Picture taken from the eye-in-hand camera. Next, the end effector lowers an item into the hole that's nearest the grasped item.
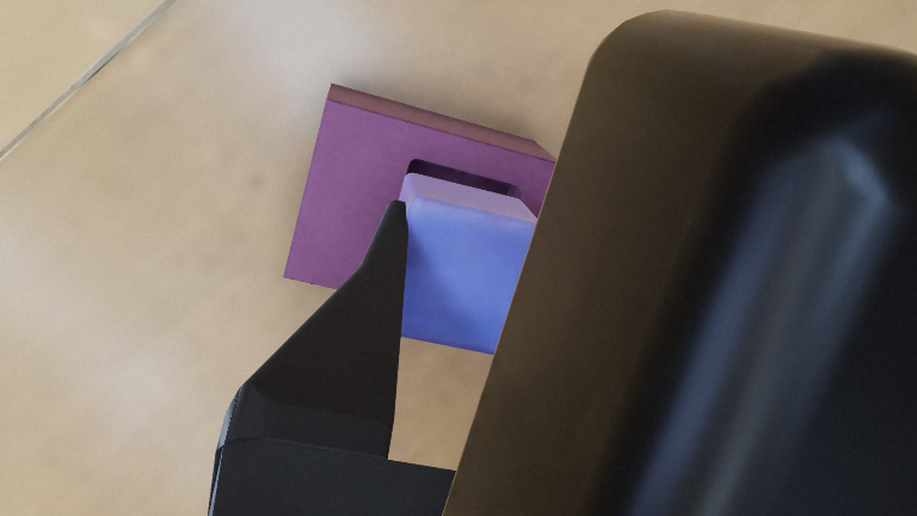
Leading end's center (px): (448, 245)
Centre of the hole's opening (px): (450, 230)
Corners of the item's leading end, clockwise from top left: (405, 169), (522, 198), (487, 314), (374, 290)
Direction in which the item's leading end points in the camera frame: [-0.13, -0.30, 0.94]
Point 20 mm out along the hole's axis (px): (459, 254)
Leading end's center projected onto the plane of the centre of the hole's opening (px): (437, 213)
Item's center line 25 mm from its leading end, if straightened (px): (461, 282)
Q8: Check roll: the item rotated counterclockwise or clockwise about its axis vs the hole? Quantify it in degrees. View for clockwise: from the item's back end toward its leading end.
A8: Counterclockwise, 1 deg
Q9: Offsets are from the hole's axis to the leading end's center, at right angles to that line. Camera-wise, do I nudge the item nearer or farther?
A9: farther
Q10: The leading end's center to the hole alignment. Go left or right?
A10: Right
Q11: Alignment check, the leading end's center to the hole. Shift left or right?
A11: Right
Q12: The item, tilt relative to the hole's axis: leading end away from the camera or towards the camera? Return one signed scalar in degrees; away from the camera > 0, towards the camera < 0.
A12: 1
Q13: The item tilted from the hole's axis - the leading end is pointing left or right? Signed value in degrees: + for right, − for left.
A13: -1
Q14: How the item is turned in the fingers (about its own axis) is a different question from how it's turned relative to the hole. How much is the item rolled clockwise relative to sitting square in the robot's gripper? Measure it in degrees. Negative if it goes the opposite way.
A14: 0
